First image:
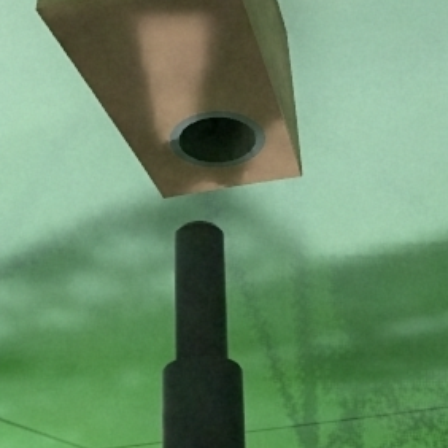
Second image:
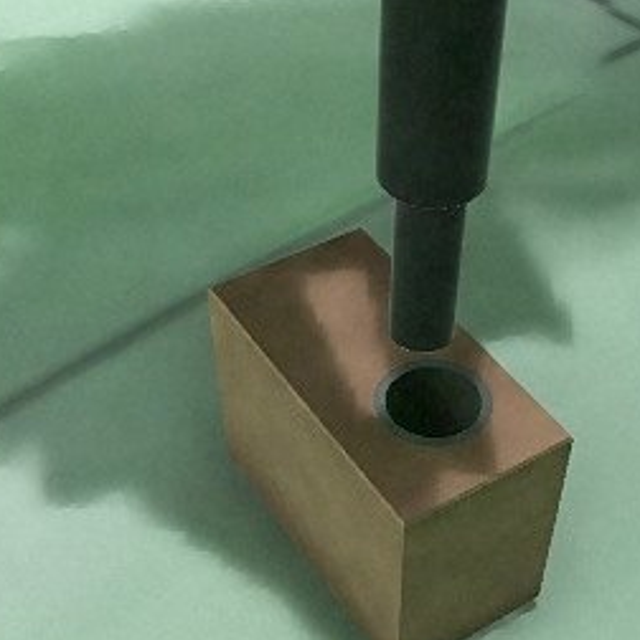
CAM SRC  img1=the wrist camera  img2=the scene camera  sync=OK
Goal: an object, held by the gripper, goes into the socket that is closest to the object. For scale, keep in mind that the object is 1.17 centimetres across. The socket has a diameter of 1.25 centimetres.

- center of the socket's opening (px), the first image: (217, 140)
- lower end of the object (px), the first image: (198, 231)
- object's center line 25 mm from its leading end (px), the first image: (202, 383)
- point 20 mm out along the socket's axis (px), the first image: (220, 246)
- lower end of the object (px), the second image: (421, 334)
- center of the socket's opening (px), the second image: (433, 401)
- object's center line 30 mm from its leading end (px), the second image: (436, 119)
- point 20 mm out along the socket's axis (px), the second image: (441, 285)
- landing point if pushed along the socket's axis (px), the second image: (416, 422)
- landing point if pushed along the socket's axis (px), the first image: (197, 151)

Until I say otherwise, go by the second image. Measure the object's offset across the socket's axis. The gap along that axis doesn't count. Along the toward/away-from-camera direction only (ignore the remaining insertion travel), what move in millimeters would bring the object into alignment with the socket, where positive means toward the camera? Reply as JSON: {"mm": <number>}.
{"mm": -4}

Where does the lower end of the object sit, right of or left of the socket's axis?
left

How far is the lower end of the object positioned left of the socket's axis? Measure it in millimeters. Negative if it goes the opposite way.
+2

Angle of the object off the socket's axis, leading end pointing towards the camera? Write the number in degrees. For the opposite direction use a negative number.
0

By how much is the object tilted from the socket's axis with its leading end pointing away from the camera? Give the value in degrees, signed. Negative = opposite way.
0
